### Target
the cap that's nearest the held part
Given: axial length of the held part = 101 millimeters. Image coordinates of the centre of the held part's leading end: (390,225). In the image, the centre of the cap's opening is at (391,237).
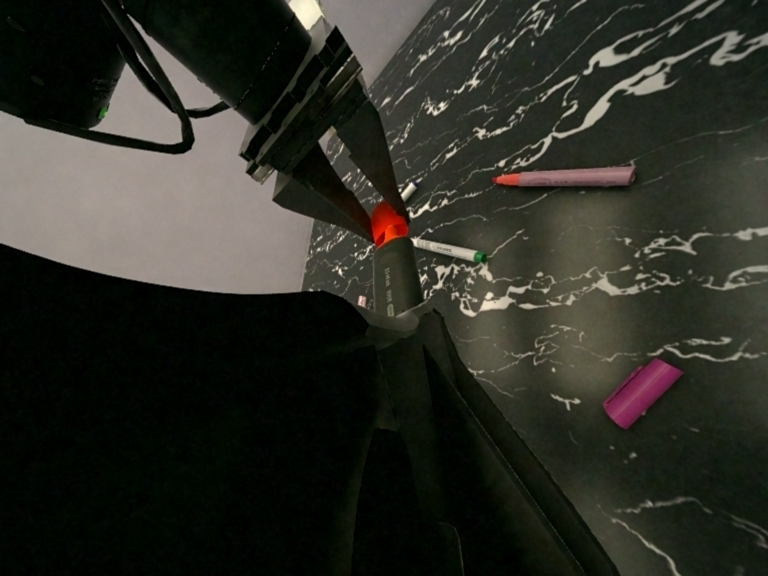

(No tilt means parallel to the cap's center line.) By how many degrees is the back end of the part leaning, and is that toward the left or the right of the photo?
6°, toward the left.

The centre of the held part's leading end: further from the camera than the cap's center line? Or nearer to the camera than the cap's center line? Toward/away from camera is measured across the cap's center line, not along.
nearer

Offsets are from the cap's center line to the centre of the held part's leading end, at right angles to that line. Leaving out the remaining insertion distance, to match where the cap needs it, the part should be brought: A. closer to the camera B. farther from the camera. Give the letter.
B

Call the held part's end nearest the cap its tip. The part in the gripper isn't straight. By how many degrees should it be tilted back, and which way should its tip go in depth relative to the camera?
8°, tip toward the camera

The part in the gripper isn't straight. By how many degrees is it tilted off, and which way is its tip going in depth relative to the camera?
8°, tip away from the camera
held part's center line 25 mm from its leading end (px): (392,249)
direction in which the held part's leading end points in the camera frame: [-0.04, -0.75, 0.66]
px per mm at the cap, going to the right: 1.4
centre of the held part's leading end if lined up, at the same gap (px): (391,238)
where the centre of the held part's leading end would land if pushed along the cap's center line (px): (389,224)
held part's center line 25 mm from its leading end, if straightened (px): (398,252)
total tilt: 10 degrees
